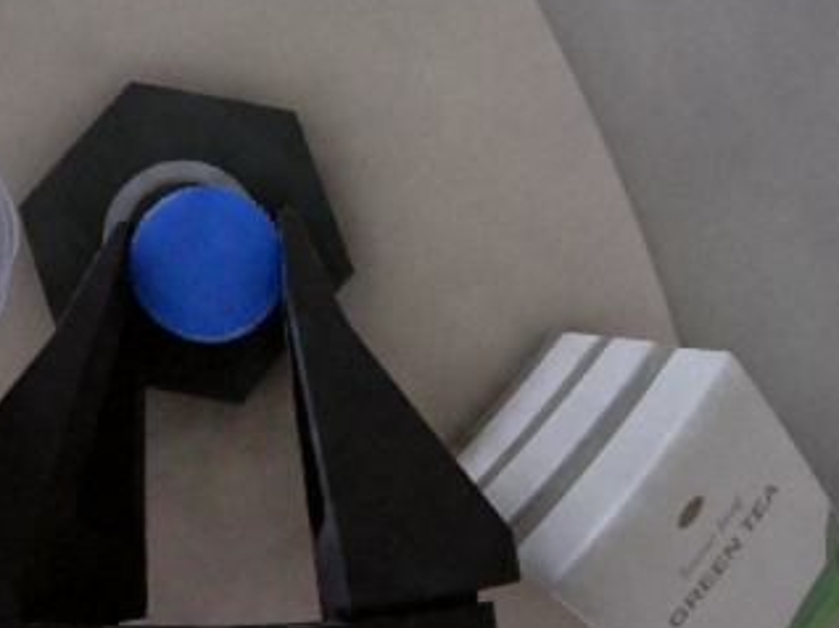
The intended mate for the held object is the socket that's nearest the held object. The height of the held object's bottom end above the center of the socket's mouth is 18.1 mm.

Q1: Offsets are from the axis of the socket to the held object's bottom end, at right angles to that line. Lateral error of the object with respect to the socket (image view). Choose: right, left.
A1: Right
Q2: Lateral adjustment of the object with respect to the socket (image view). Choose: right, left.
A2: Left
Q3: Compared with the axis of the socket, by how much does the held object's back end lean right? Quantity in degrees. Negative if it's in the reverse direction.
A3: -4
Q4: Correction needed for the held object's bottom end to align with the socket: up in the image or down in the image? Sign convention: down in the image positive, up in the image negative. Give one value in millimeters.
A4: -7.1
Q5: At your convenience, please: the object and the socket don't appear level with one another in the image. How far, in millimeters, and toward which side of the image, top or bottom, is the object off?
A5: Toward the bottom, 7.1 mm
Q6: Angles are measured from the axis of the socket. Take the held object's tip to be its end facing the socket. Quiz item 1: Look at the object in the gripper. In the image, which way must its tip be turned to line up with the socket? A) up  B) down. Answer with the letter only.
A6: A
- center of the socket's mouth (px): (182, 240)
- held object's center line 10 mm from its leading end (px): (205, 261)
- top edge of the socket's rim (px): (183, 175)
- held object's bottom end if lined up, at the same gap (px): (175, 234)
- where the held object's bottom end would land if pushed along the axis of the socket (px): (212, 270)
